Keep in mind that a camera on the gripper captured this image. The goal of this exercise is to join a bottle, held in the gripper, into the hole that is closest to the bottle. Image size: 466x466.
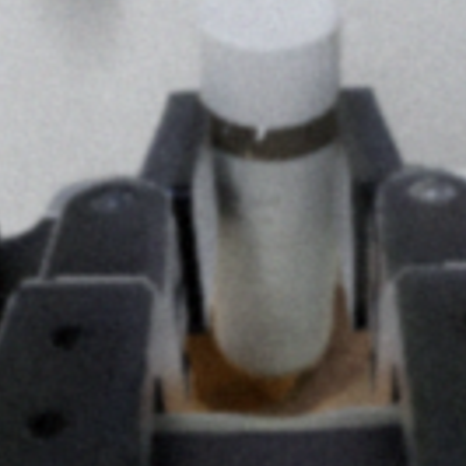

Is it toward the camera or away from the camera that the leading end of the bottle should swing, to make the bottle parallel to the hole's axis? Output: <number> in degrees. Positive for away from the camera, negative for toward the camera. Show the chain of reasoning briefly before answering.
If it were straight, the bottle would be seen about 32° from end-on
It's seen about 36° from end-on
Its rear end leans 36 - 32 = 4° away from the camera, so its leading end points toward the camera
Answer: +4

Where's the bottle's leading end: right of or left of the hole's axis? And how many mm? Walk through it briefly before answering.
Leading end at [272, 336], hole at [236, 355]
Gap along the axis ≈ 2.0 mm
Pushed straight in, it lands at [272, 341]
Its miss has a component of 35.6 px right
Scale that way ≈ 4.78 px/mm
Offset = 35.6 / 4.78 = 7.4 mm
Answer: right, 7.4 mm

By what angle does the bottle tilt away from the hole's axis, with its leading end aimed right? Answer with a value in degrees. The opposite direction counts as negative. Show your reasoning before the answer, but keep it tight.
Leading end at [272, 336]
50 mm back along its center line: [270, 155]
If it were straight, that would be at [282, 170]
The difference has a component of 12.1 px left
At about 6.17 px/mm, that's 12.1 / 6.17 = 2.0 mm
Its rear end leans asin(2.0 / 50) = 2° that way, so its leading end points right
Answer: +2

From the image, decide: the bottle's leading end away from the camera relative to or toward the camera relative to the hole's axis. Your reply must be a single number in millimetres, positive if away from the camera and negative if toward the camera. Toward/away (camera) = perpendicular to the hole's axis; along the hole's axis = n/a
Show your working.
Leading end at [272, 336], hole at [236, 355]
Gap along the axis ≈ 2.0 mm
Pushed straight in, it lands at [272, 341]
Its miss has a component of 15.7 px away from the camera
Scale that way ≈ 4.02 px/mm
Offset = 15.7 / 4.02 = 3.9 mm
Answer: +3.9
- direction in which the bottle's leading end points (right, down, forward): [0.03, 0.81, 0.59]
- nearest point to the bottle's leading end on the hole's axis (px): [236, 350]
